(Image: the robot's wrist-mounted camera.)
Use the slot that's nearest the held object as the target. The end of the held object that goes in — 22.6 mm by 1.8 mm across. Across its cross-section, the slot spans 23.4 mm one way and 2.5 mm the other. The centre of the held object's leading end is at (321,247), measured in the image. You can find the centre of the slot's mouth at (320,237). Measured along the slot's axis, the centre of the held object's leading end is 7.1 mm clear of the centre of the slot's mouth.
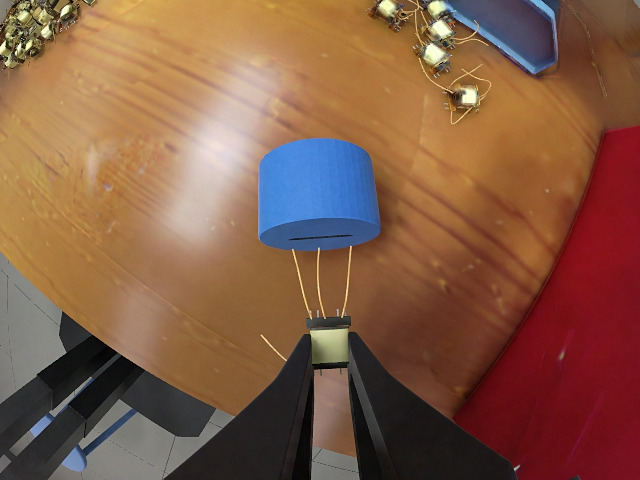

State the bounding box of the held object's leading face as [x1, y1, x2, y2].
[293, 245, 350, 249]

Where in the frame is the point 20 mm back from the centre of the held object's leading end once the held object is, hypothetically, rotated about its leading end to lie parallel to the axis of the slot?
(325,300)

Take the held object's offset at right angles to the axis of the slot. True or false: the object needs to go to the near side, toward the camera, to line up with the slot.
False

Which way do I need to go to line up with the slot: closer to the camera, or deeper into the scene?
Deeper into the scene.

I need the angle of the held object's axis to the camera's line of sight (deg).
78

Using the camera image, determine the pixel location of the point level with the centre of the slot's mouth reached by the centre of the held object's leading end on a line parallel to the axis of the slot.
(320,229)
